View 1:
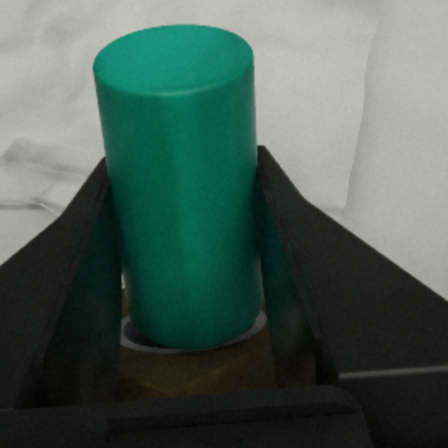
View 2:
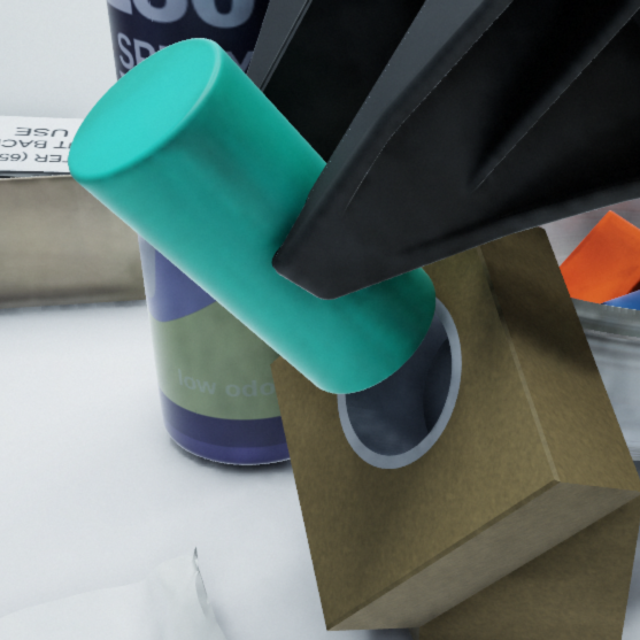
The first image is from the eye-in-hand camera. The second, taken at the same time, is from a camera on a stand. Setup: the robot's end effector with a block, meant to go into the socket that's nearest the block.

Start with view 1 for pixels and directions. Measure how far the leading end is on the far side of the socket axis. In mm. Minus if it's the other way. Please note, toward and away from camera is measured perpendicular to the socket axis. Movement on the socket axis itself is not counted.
-8
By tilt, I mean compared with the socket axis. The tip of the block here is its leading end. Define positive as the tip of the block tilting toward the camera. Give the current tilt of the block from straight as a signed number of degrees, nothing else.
-24
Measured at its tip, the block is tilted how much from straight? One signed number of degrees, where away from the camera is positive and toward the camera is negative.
+24°
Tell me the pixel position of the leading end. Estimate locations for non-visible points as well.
(195, 301)
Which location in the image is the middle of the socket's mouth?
(189, 323)
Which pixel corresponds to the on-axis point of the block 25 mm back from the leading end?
(186, 208)
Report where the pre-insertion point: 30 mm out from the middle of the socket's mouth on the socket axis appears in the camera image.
(178, 194)
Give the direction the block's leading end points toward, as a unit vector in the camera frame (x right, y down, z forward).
[0.05, 0.87, 0.49]
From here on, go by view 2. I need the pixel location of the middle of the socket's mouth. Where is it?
(396, 377)
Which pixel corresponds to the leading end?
(371, 329)
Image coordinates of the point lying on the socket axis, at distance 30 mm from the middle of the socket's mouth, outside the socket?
(265, 351)
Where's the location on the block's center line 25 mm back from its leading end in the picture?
(288, 247)
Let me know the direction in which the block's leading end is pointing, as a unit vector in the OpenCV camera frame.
[0.45, 0.56, 0.69]
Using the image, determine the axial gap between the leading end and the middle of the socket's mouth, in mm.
7
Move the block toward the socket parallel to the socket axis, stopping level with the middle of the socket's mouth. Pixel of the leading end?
(401, 336)
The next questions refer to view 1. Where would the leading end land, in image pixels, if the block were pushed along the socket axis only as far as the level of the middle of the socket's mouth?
(198, 334)
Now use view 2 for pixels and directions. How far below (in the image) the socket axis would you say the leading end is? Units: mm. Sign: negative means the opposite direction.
-8
